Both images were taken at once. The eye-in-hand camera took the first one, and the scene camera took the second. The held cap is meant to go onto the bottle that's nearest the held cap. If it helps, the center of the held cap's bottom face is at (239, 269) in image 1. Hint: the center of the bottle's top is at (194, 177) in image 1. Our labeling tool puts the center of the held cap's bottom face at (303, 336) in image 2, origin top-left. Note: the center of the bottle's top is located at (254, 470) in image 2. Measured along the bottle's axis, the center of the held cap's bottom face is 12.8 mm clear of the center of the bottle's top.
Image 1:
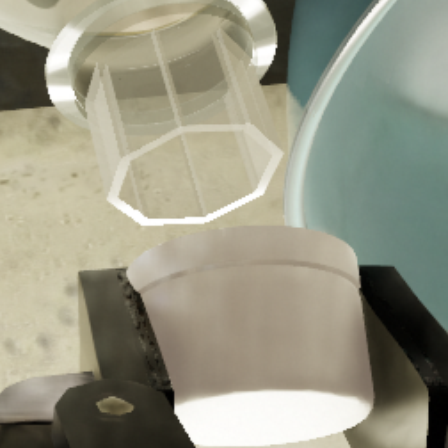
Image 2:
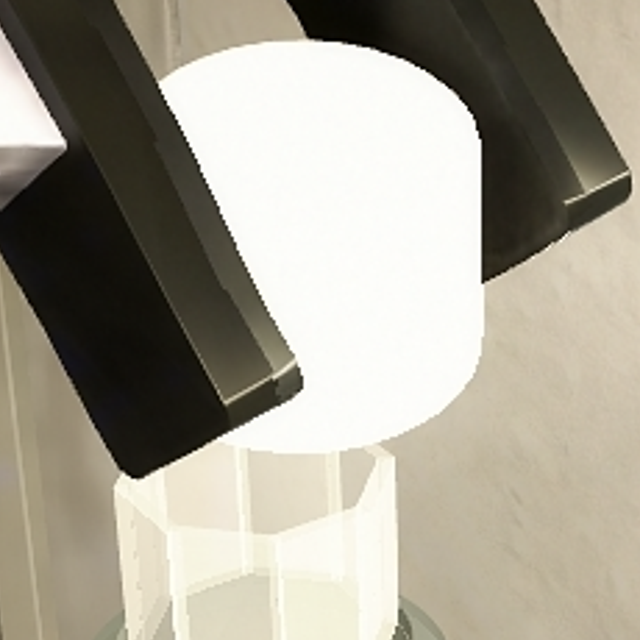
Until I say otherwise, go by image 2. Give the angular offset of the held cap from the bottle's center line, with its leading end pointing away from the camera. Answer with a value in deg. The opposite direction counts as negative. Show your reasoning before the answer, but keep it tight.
If it were straight, the held cap would be seen about 63° from end-on
It's seen about 51° from end-on
Its rear end leans 63 - 51 = 12° towards the camera, so its leading end points away from the camera
So: 12

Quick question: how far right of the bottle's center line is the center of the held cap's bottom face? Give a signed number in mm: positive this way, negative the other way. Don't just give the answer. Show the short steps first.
Leading end at (303, 336), bottle at (254, 470)
Gap along the axis ≈ 12.8 mm
Pushed straight on, it lands at (308, 472)
Its miss has a component of 54.6 px right
Scale that way ≈ 11.82 px/mm
Offset = 54.6 / 11.82 = 4.6 mm
So: 4.6
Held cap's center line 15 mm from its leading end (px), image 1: (251, 382)
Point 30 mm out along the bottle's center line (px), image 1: (253, 381)
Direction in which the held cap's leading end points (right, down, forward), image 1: [-0.01, -0.89, 0.45]
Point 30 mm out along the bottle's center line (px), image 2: (237, 139)
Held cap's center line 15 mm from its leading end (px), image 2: (299, 186)
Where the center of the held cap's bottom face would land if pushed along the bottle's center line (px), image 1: (215, 188)

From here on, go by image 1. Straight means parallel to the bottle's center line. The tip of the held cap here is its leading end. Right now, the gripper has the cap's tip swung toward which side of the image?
Right
